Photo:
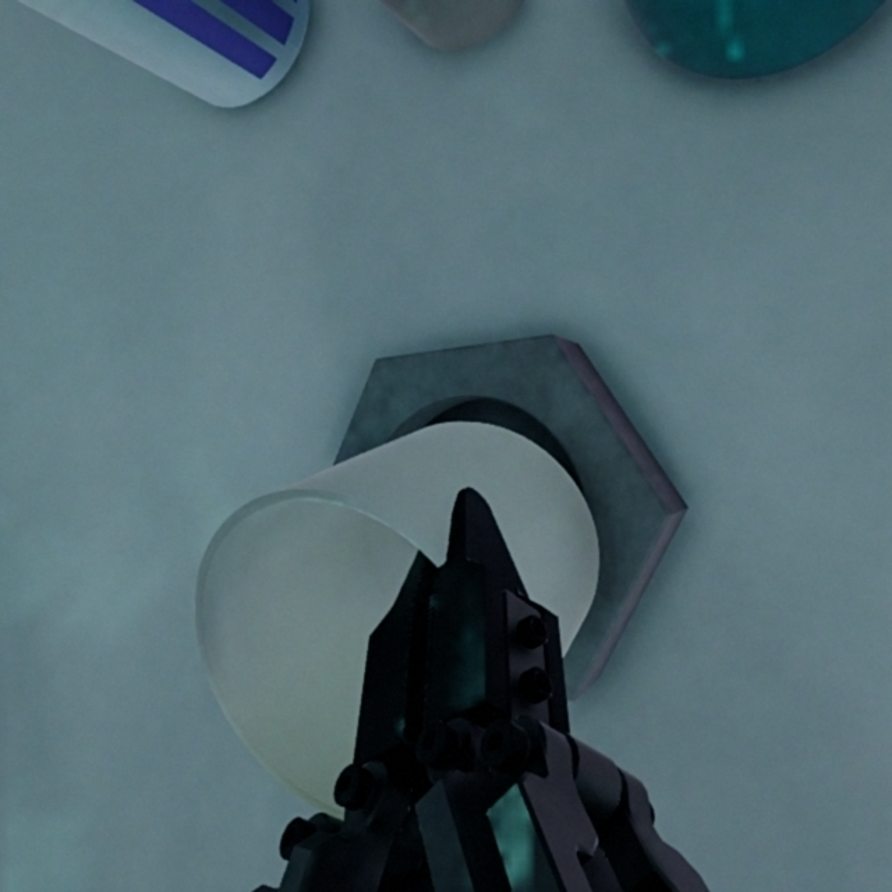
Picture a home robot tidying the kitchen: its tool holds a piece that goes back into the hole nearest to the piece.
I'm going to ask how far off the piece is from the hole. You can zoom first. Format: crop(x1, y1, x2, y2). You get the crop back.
crop(320, 280, 850, 810)
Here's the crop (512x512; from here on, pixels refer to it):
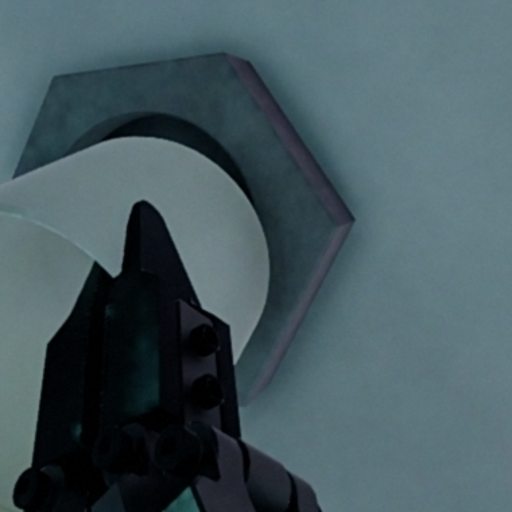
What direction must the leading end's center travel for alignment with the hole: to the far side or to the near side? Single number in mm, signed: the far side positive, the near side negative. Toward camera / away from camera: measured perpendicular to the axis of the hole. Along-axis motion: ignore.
7.2
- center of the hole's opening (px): [142, 230]
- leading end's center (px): [153, 251]
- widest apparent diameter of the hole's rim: 240 px
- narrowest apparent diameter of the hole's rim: 212 px
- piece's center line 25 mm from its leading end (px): [118, 283]
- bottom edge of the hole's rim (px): [170, 349]
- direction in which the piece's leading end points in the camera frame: [0.44, -0.25, 0.86]
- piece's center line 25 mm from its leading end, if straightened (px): [115, 262]
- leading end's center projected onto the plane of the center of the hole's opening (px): [166, 248]
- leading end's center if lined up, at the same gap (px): [128, 233]
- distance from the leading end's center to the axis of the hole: 10.3 mm
